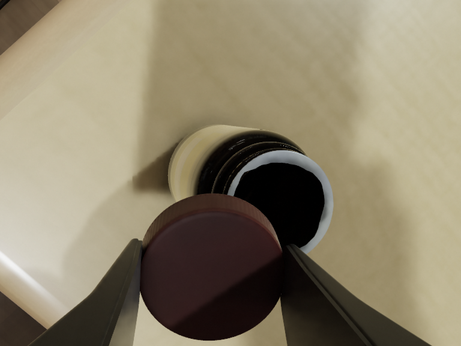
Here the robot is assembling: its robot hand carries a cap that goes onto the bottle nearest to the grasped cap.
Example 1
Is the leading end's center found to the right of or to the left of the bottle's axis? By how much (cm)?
2.42 cm left

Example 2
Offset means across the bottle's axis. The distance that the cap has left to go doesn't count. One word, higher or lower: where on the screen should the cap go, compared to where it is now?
higher

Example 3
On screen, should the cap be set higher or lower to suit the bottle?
higher

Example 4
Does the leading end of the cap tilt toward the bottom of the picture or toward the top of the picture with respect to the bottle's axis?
up

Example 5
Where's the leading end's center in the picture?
[210, 258]

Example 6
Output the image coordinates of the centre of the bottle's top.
[281, 207]

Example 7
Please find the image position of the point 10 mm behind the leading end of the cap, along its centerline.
[212, 276]

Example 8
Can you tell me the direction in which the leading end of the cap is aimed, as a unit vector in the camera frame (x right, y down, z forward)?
[-0.10, -0.30, 0.95]

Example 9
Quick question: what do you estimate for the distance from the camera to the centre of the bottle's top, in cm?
15.5 cm

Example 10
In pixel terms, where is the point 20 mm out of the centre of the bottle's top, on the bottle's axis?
[307, 221]

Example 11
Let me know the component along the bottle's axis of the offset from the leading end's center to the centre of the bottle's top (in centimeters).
0.64

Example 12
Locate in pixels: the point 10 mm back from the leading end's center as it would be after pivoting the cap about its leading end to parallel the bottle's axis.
[218, 269]

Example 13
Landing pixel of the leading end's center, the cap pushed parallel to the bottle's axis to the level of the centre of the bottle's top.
[206, 252]

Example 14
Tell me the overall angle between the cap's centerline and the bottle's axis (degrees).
14
